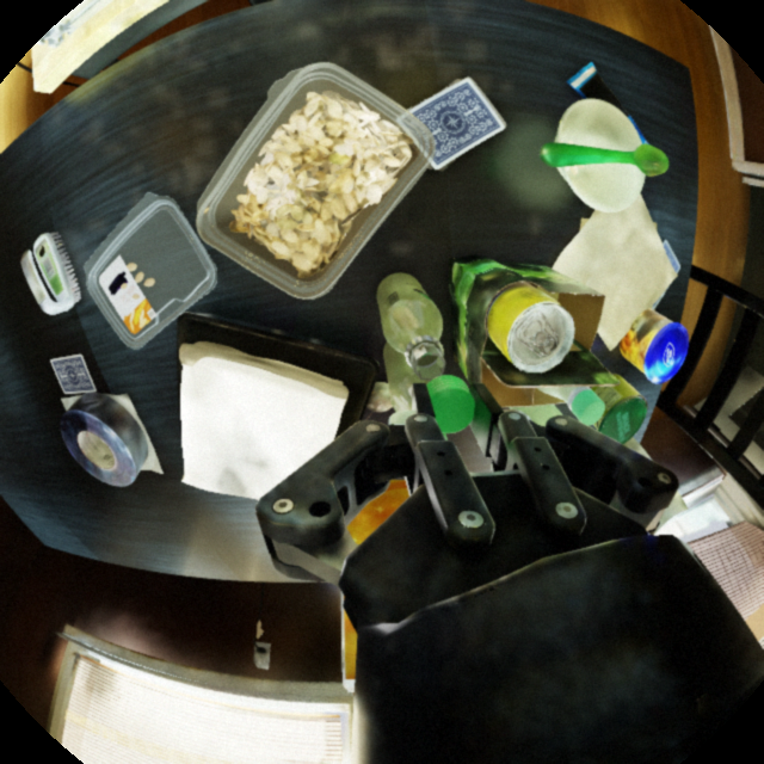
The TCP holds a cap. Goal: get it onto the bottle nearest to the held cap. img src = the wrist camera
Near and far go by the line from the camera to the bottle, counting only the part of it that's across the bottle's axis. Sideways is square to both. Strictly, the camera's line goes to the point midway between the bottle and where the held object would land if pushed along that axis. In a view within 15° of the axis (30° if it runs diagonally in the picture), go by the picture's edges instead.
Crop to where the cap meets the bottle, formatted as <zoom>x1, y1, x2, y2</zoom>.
<zoom>400, 330, 520, 450</zoom>
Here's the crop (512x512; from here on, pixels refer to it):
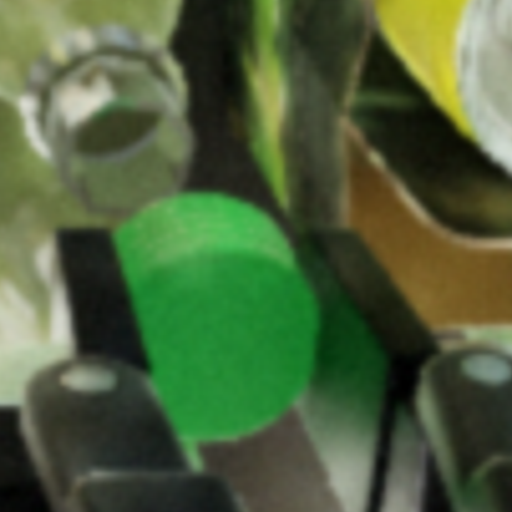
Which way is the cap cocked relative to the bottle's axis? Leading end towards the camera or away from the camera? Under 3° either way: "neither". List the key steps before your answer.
Leading end at (191, 283)
10 mm back along its center line: (205, 319)
If it were straight, that would be at (210, 329)
The difference has a component of 10.5 px towards the camera
At about 6.57 px/mm, that's 10.5 / 6.57 = 1.6 mm
Its rear end leans asin(1.6 / 10) = 9° that way, so its leading end points away from the camera
Final answer: away
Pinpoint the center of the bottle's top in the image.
(127, 159)
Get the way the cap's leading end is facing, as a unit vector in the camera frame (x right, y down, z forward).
[0.00, -0.39, 0.92]
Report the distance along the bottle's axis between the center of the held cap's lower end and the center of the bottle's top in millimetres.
34.1 mm
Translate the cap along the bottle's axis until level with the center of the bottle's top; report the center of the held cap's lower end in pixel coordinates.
(137, 154)
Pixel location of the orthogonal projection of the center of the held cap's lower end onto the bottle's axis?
(179, 289)
